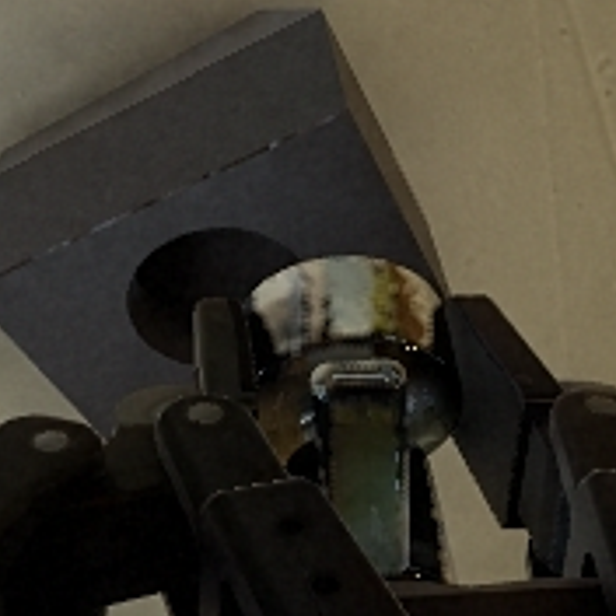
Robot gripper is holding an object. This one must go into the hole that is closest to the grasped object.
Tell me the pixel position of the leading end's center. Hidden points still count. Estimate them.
[337, 330]
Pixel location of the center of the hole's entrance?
[219, 302]
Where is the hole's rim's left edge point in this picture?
[128, 313]
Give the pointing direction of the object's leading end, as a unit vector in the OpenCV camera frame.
[0.01, -0.72, 0.69]
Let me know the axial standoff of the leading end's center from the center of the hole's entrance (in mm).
25
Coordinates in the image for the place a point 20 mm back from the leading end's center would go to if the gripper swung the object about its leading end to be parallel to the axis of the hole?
[354, 416]
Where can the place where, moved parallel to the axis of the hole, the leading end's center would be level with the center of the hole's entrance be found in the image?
[320, 240]
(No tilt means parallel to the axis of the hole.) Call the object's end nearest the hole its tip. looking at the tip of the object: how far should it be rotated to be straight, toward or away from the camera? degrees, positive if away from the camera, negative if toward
+4°
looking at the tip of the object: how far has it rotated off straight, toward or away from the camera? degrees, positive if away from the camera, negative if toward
-4°
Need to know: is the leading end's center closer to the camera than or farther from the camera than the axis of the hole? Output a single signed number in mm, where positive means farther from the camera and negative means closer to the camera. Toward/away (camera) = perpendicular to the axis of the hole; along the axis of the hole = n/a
-12
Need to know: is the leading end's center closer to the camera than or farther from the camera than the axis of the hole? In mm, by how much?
12 mm closer
